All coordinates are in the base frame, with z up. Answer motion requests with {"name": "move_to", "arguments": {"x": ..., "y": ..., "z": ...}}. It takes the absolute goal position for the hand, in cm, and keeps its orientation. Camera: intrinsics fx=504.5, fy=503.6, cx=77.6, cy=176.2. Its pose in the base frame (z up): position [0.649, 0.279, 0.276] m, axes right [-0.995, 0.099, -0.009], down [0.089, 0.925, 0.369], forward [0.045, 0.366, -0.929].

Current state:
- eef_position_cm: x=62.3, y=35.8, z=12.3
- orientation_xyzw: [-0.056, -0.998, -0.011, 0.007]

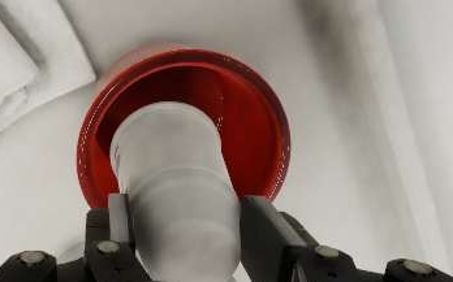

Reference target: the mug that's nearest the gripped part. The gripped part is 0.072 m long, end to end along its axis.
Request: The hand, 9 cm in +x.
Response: {"name": "move_to", "arguments": {"x": 71.3, "y": 35.8, "z": 12.3}}
